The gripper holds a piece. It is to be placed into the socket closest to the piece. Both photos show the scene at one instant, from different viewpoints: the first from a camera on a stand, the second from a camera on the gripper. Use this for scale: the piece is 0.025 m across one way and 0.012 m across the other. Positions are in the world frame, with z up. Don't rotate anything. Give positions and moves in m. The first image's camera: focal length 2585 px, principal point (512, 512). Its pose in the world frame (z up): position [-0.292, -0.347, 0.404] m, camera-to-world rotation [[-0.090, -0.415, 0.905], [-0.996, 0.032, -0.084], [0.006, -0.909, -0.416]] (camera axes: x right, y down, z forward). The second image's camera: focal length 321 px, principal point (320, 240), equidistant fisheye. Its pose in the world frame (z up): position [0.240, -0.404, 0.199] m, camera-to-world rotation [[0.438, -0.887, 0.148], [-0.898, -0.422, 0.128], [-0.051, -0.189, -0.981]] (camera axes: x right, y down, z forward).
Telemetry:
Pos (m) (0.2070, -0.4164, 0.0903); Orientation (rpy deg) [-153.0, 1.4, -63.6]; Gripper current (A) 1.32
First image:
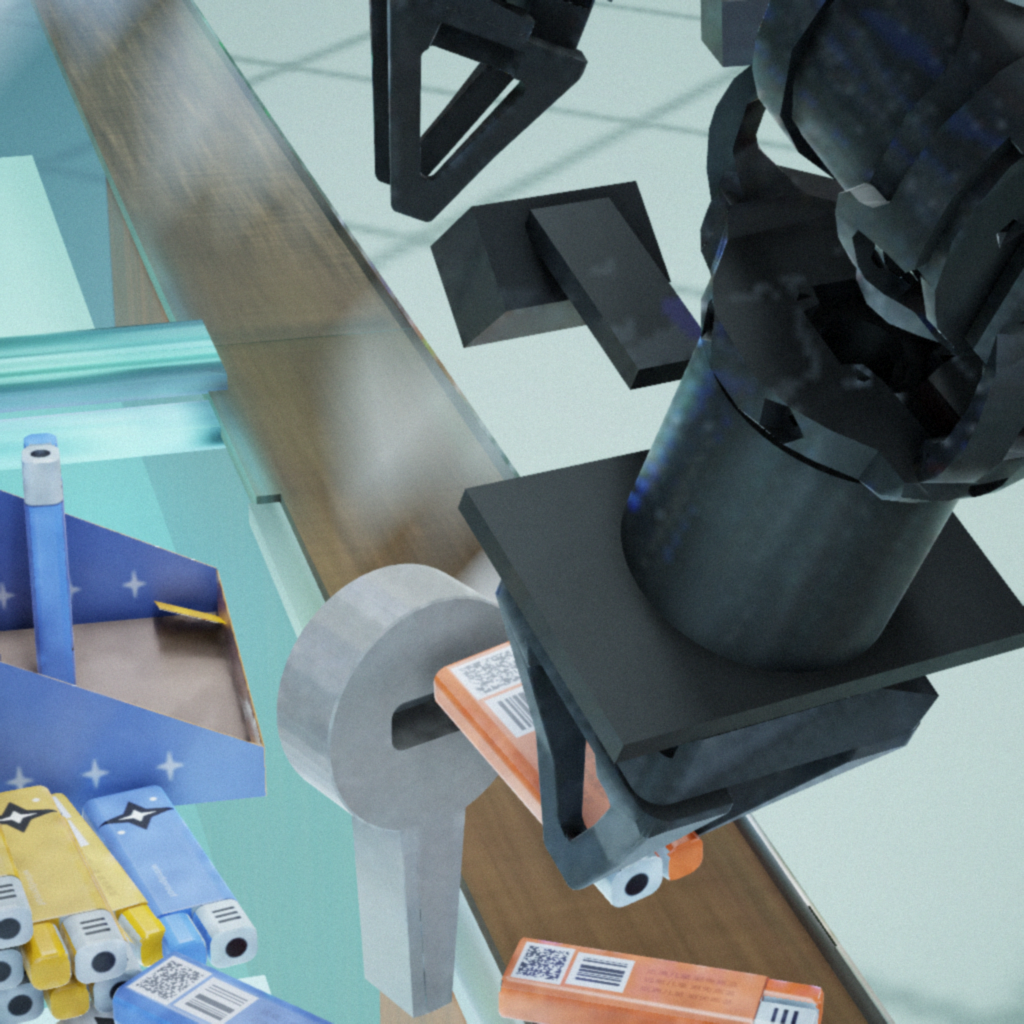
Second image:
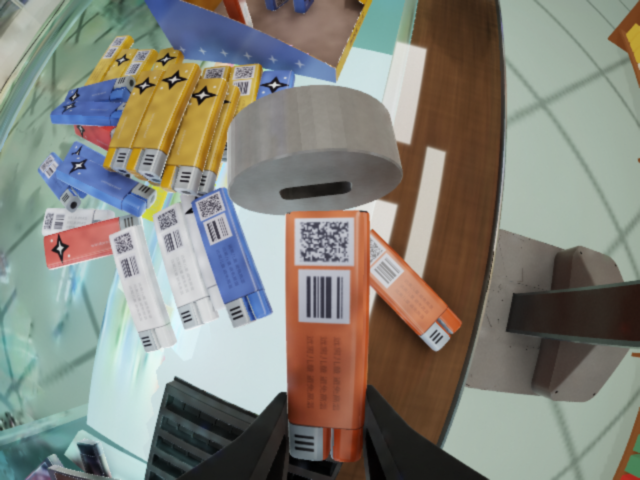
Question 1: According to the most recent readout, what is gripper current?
1.32 A

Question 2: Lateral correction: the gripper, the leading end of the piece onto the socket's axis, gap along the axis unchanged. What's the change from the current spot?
(-0.0017, 0.0027, -0.0175)

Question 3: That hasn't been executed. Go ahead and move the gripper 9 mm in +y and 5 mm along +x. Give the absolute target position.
(0.2120, -0.4074, 0.0903)
